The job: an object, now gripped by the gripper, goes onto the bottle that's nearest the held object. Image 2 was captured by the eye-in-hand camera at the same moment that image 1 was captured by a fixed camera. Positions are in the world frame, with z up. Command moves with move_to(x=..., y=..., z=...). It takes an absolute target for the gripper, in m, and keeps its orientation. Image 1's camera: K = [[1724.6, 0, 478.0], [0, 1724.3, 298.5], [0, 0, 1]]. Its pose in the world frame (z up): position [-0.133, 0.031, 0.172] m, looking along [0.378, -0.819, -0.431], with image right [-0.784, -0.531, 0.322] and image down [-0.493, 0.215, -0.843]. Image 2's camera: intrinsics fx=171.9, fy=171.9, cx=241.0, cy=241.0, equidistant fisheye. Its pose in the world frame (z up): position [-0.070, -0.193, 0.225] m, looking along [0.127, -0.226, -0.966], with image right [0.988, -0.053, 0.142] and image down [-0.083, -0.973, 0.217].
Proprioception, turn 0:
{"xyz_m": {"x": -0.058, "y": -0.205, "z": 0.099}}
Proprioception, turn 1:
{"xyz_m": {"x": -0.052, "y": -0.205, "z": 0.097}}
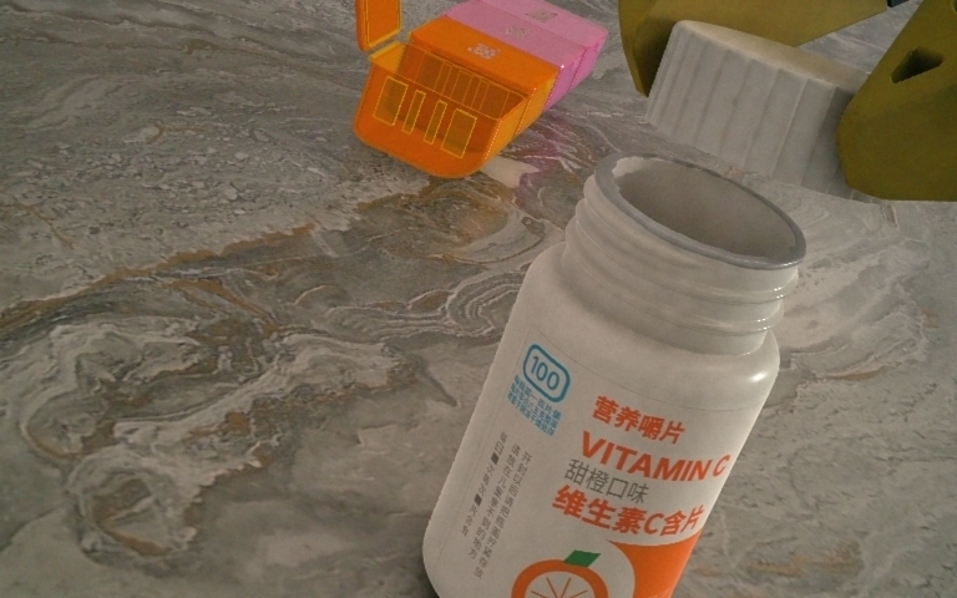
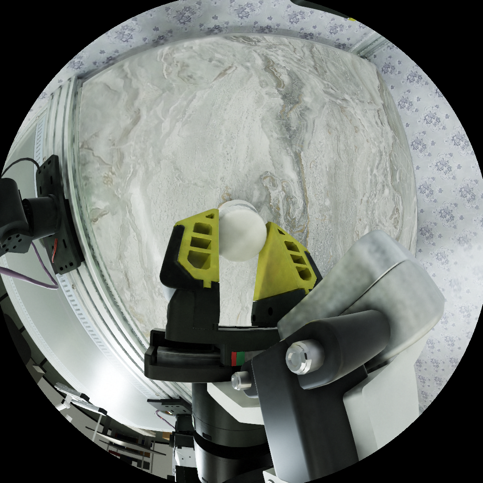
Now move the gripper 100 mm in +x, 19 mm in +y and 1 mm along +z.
move_to(x=0.048, y=-0.186, z=0.098)
